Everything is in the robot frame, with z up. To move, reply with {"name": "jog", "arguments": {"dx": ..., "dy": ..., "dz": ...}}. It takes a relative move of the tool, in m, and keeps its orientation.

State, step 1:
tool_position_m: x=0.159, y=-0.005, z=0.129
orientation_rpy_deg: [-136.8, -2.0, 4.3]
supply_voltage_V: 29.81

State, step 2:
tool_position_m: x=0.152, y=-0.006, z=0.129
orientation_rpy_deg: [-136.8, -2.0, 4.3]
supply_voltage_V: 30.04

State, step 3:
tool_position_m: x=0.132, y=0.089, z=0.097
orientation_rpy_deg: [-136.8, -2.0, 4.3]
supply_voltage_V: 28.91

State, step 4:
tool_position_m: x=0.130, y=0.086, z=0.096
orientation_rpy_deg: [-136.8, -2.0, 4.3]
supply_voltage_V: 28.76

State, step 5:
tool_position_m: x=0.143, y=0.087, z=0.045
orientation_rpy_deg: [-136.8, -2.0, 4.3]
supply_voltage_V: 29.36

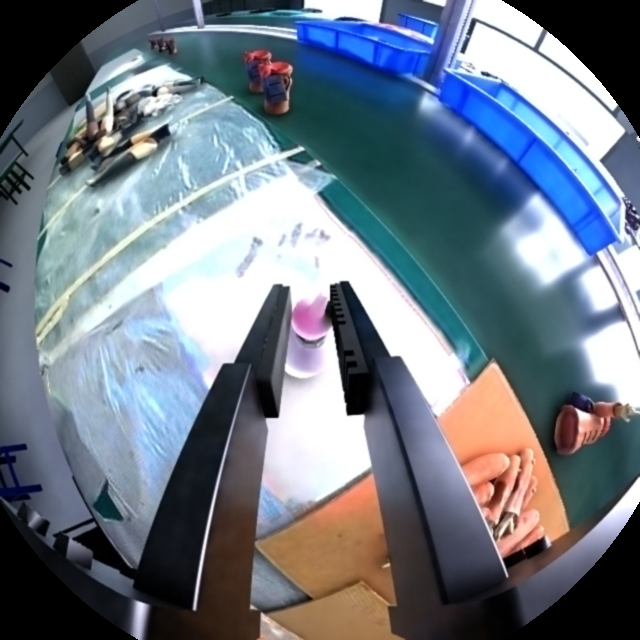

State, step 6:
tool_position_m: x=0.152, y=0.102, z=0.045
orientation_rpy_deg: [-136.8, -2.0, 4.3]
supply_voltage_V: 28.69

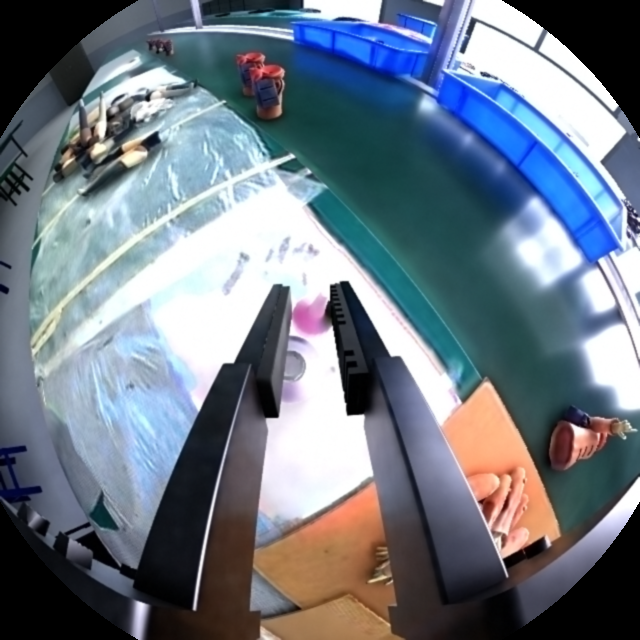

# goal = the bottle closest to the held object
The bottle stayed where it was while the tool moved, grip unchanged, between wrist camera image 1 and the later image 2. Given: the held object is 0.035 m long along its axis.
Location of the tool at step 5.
x=0.143, y=0.087, z=0.045
